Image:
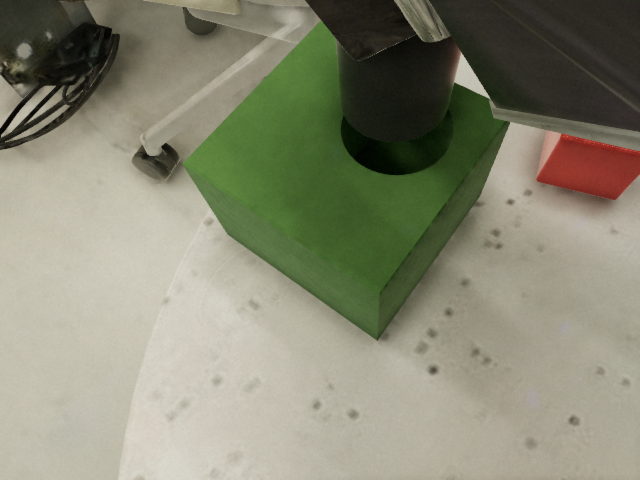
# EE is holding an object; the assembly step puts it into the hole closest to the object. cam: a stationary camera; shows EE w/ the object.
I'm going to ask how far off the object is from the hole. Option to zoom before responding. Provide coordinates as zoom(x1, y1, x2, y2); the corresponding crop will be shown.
zoom(260, 0, 490, 230)
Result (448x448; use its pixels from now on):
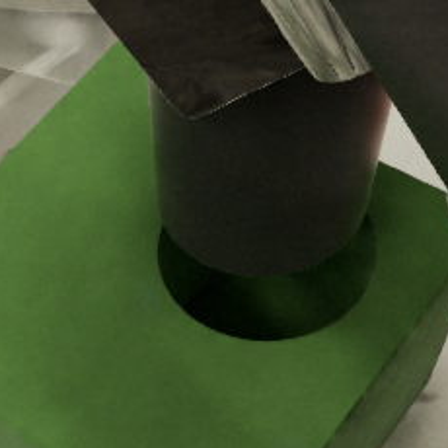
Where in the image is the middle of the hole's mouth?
[265, 247]
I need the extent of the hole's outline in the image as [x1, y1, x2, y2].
[157, 163, 377, 341]
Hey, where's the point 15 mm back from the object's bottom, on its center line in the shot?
[266, 120]
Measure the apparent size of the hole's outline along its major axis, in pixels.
220 px
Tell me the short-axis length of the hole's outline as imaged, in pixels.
177 px
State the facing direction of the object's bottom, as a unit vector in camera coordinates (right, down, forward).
[0.08, 0.44, 0.90]
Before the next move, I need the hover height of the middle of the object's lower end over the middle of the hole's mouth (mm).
3.0 mm
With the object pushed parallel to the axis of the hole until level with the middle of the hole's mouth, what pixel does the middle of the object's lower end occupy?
[259, 209]
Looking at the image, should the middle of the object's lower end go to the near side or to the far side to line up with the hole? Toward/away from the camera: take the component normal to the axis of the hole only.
near side
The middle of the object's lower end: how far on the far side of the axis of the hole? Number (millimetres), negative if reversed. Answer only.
7.3
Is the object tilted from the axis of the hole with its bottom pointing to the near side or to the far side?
near side
